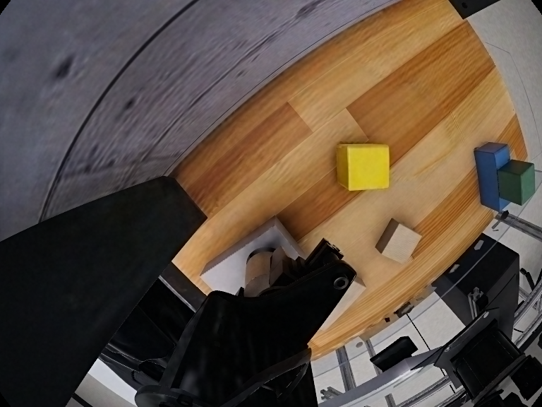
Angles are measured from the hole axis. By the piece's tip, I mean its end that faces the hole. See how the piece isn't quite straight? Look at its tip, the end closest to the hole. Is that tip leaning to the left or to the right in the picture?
Left
